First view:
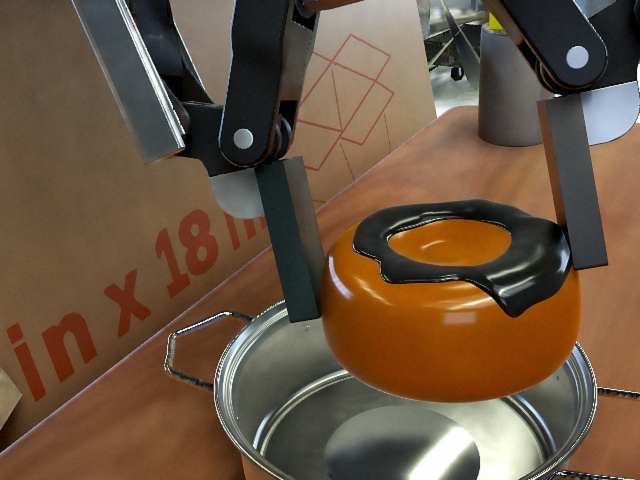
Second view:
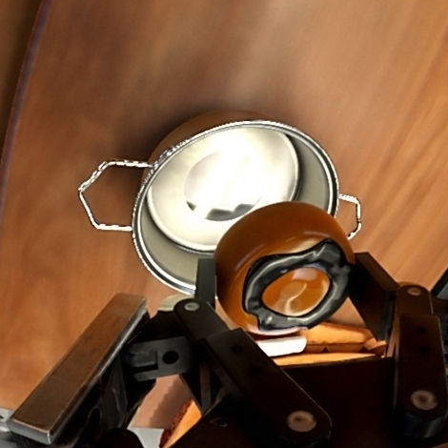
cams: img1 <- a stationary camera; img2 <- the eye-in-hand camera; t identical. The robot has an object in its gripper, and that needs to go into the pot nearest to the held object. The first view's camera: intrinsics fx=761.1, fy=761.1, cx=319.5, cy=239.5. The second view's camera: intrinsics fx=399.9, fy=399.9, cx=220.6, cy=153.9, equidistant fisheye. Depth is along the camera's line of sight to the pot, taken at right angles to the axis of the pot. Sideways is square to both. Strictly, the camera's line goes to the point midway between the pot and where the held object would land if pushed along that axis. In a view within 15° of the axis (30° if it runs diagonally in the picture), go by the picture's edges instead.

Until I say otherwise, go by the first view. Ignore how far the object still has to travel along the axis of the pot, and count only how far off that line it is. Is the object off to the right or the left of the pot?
It's off to the right.
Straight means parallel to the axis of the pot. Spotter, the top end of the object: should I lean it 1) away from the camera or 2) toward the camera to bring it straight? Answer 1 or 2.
2
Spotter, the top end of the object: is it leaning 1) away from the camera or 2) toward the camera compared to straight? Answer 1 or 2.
1
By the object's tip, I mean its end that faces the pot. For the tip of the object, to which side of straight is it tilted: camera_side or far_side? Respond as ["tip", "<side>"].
["tip", "camera_side"]
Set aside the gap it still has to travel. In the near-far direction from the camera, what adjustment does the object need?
Move it farther from the camera.
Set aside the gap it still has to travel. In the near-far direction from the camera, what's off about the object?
It's too near the camera.
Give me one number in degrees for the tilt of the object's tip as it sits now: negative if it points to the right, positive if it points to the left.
-2°
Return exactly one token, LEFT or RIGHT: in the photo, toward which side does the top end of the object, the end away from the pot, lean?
LEFT
